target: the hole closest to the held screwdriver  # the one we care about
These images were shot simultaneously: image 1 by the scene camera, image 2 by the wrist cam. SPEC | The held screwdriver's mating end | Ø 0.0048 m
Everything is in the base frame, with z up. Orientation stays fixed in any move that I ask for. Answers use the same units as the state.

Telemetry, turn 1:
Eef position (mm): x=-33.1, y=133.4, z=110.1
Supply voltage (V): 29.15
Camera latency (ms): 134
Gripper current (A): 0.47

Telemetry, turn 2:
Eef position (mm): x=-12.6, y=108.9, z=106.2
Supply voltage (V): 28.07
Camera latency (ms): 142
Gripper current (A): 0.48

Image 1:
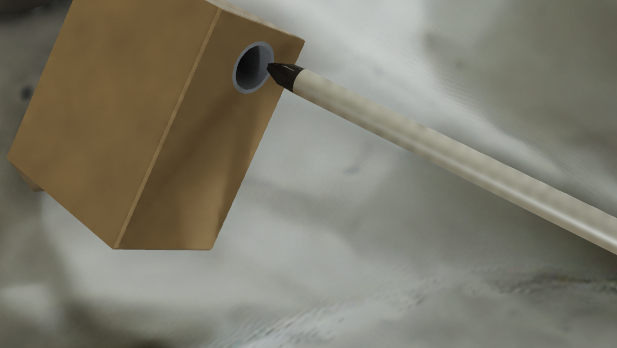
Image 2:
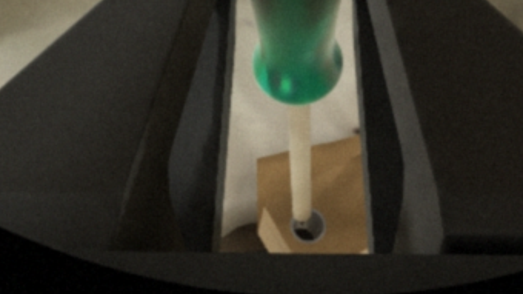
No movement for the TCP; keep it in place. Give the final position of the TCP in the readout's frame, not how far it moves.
x=-12.6, y=108.9, z=106.2
